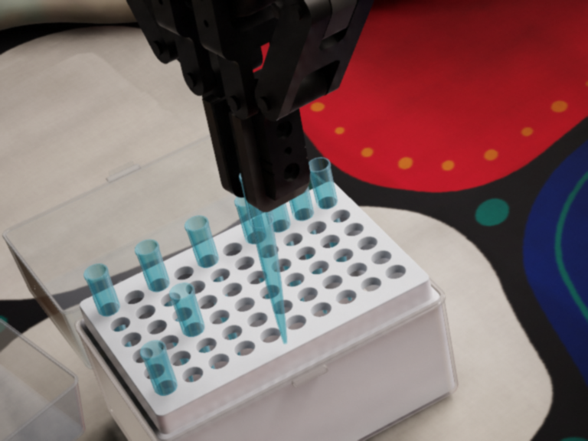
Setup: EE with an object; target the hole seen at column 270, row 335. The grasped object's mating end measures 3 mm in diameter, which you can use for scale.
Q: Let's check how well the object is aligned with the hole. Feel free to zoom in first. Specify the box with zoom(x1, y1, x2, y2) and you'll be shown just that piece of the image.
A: zoom(230, 260, 360, 390)
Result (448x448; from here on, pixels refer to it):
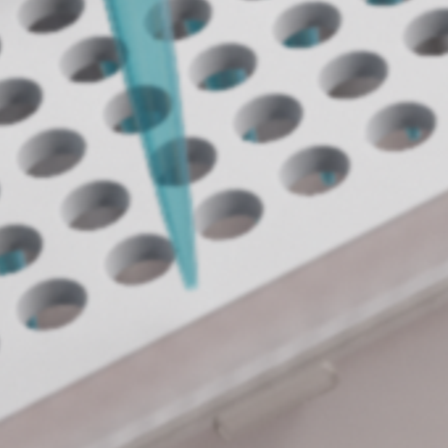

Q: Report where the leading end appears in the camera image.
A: (191, 286)

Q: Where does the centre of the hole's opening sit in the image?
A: (138, 258)

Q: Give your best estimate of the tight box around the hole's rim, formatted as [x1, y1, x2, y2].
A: [103, 233, 174, 283]

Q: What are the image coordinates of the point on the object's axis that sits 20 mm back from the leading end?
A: (161, 129)

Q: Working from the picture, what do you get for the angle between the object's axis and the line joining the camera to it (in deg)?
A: 53 deg

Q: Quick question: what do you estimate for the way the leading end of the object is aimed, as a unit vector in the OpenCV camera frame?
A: [0.15, 0.83, 0.54]

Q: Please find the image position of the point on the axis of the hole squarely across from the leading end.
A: (132, 234)

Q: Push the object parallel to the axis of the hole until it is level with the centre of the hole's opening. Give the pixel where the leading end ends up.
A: (198, 311)

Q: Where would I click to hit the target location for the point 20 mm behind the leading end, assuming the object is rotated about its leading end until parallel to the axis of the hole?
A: (152, 142)

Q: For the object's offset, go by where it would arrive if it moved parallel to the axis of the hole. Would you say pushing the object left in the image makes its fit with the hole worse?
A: No

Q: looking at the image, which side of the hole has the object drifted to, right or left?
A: right

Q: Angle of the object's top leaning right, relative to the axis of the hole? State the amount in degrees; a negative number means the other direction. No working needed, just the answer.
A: 3

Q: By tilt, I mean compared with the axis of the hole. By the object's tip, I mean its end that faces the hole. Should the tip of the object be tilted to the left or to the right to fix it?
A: The tip should be tilted to the right.

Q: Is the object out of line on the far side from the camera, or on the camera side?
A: On the camera side, 10.3 mm.

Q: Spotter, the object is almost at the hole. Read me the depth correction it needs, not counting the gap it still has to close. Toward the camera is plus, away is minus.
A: -10.3 mm

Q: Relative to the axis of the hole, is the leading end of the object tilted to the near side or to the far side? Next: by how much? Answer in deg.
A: Near side, 5 deg
